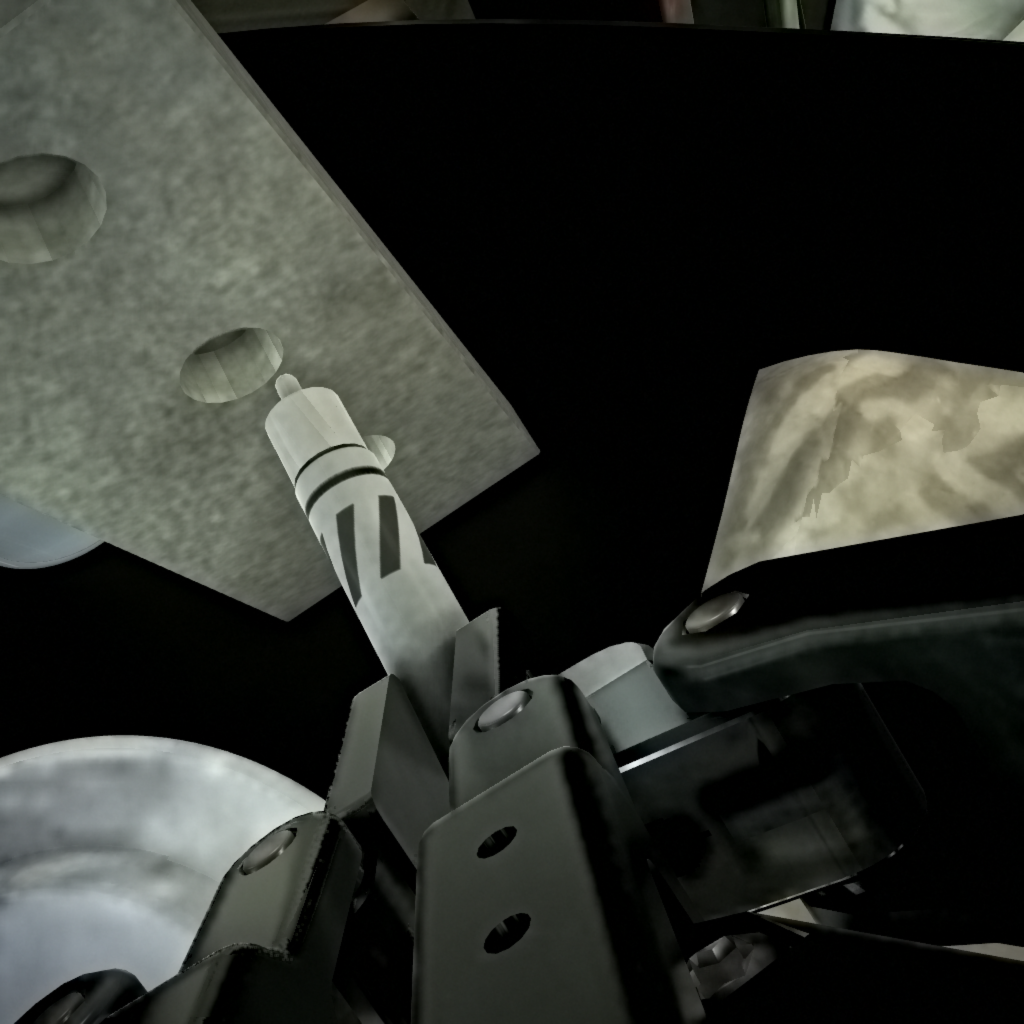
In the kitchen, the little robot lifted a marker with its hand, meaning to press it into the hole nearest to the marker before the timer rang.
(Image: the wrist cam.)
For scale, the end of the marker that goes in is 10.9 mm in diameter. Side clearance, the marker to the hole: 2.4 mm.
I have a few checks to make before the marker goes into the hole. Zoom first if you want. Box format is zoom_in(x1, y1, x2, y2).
zoom_in(10, 250, 480, 720)
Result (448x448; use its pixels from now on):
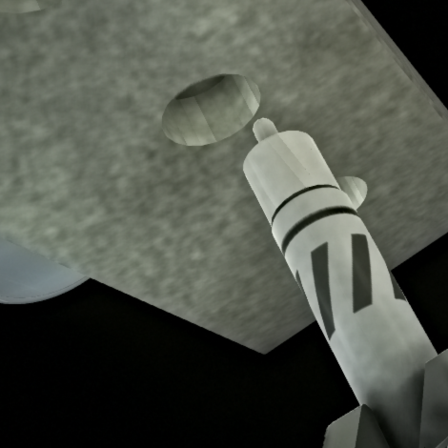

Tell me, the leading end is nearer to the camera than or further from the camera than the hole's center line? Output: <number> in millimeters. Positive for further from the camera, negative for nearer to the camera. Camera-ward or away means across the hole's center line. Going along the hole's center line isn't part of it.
-5

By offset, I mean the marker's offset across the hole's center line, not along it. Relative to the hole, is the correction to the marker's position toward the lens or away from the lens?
Away from the lens

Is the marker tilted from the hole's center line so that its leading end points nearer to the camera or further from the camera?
Further

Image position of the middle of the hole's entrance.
(212, 110)

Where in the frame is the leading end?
(259, 121)

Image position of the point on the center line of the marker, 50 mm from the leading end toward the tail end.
(410, 400)

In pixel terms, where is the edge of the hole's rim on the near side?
(195, 81)

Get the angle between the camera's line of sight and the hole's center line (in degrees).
52.7°

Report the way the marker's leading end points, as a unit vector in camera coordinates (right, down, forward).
[-0.47, -0.76, 0.44]

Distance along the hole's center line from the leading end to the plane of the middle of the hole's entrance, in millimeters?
9 mm

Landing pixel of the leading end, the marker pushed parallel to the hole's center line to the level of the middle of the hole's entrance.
(236, 76)
